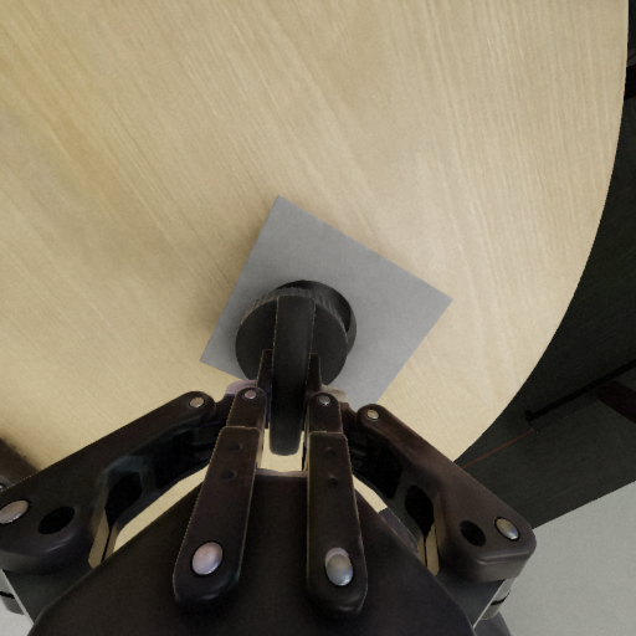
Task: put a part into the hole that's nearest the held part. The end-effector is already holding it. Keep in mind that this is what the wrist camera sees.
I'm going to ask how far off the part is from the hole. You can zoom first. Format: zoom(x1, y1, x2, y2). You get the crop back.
zoom(210, 220, 420, 430)
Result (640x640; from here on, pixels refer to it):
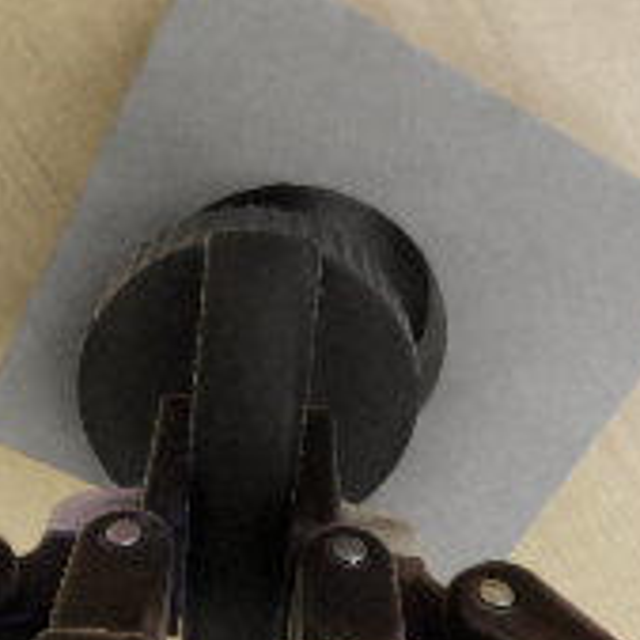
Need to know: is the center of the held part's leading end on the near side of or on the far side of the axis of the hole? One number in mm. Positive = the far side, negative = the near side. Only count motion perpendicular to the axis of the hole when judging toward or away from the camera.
2
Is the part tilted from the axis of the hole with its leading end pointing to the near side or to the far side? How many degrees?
2° to the near side
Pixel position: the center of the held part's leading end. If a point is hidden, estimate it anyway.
(253, 355)
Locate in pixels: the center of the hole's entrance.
(289, 339)
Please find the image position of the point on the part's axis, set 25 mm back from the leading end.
(249, 412)
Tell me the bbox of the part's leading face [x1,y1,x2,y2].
[96, 203, 409, 486]
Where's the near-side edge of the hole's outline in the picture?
(298, 182)
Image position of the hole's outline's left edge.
(128, 332)
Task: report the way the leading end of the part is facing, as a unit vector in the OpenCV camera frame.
[-0.05, -0.39, 0.92]
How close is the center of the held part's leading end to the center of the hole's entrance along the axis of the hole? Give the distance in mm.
5 mm
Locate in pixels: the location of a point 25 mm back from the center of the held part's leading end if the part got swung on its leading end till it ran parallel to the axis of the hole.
(248, 409)
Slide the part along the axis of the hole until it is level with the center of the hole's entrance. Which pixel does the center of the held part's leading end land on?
(254, 345)
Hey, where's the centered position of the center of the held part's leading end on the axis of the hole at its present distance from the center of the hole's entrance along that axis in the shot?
(289, 348)
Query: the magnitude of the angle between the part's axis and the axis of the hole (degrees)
2
